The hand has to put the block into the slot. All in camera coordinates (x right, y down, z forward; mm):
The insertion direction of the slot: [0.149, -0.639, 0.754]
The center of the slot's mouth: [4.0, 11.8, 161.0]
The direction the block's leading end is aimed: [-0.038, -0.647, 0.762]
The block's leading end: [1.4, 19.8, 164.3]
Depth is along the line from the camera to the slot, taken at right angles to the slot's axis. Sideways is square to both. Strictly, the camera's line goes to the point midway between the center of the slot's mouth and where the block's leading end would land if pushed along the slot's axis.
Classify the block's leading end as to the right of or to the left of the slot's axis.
left
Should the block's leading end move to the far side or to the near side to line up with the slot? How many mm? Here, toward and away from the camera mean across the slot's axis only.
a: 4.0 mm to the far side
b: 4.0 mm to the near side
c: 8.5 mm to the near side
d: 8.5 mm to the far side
c
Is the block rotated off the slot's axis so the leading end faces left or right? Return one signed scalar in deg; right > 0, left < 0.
-11
